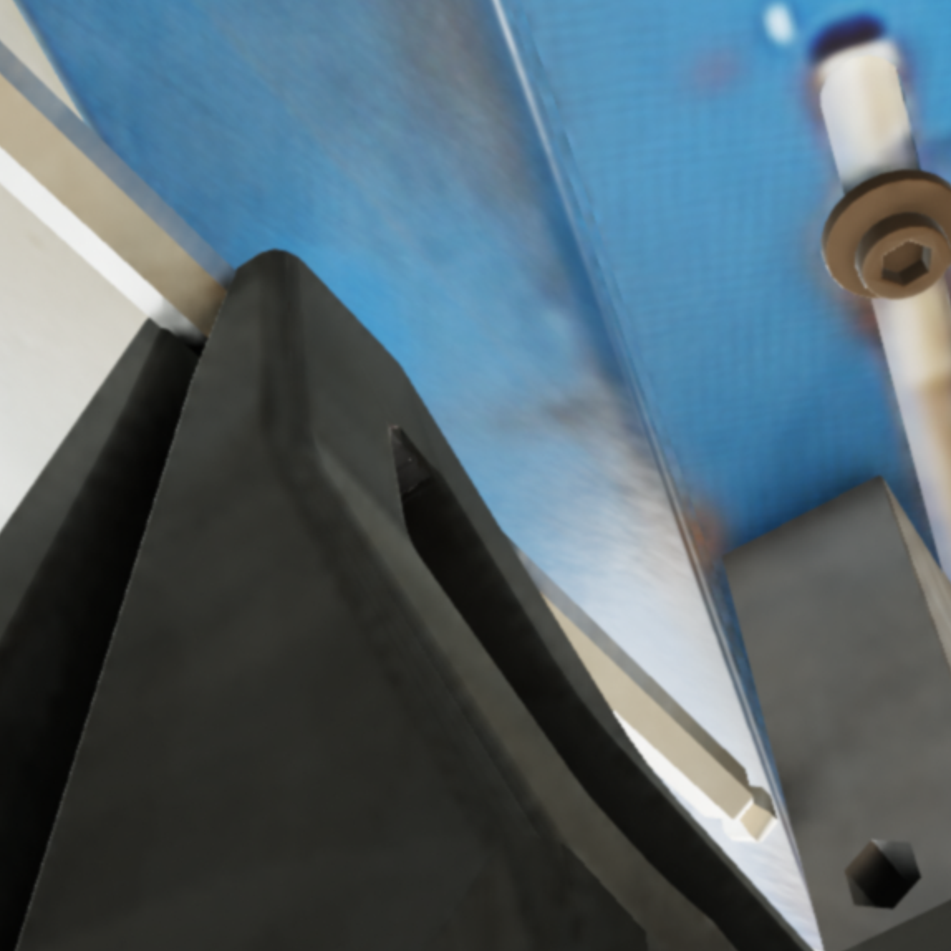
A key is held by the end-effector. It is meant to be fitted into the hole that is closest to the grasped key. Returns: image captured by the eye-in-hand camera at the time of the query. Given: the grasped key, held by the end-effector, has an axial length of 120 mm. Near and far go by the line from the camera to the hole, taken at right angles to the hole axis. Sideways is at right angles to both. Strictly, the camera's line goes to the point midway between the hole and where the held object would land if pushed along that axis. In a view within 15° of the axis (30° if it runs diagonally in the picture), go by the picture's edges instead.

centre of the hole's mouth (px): (882, 873)
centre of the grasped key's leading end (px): (758, 823)
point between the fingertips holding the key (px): (273, 338)
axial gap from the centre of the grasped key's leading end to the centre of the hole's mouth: 1 mm
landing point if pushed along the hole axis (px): (764, 829)
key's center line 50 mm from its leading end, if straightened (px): (492, 529)
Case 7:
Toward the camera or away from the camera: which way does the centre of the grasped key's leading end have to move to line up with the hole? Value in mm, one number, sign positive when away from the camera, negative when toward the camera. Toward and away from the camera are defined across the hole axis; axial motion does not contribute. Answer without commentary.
-12
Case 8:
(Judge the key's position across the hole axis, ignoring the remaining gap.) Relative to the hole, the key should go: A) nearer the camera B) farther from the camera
A
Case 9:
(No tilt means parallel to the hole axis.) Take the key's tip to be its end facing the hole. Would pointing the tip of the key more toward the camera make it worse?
No
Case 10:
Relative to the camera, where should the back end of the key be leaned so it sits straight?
Away from the camera
